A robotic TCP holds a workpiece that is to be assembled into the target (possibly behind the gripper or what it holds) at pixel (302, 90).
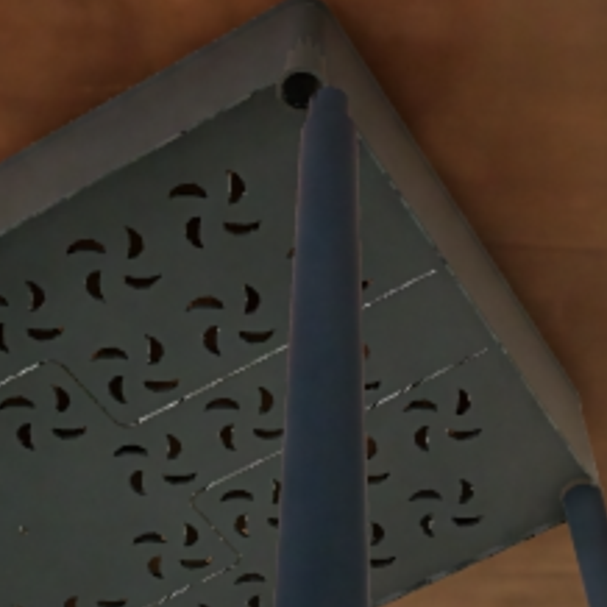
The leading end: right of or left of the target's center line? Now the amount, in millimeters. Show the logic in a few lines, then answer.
Leading end at (329, 106), target at (302, 90)
Gap along the axis ≈ 19.4 mm
Pushed straight in, it lands at (329, 78)
Its miss has a component of 26.9 px right
Scale that way ≈ 3.24 px/mm
Offset = 26.9 / 3.24 = 8.3 mm
=> 8.3 mm right
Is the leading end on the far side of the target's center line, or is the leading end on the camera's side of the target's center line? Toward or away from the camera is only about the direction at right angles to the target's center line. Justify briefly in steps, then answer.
Leading end at (329, 106), target at (302, 90)
Gap along the axis ≈ 19.4 mm
Pushed straight in, it lands at (329, 78)
Its miss has a component of 12.6 px towards the camera
Scale that way ≈ 2.94 px/mm
Offset = 12.6 / 2.94 = 4.3 mm
=> camera's side
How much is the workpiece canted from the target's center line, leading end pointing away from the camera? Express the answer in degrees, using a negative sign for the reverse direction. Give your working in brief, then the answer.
If it were straight, the workpiece would be seen about 26° from end-on
It's seen about 27° from end-on
Its back end leans 27 - 26 = 1° away from the camera, so its leading end points towards the camera
=> -1
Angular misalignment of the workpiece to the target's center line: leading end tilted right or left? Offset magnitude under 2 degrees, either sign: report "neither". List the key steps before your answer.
Leading end at (329, 106)
50 mm back along its center line: (328, 194)
If it were straight, that would be at (331, 190)
The difference has a component of 2.9 px left
At about 3.88 px/mm, that's 2.9 / 3.88 = 0.7 mm
Its back end leans asin(0.7 / 50) = 1° that way, so its leading end points right
=> neither
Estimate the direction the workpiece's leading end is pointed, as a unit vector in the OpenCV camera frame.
[-0.07, -0.50, 0.86]
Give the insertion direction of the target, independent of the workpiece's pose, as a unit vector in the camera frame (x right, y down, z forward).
[-0.08, -0.48, 0.87]
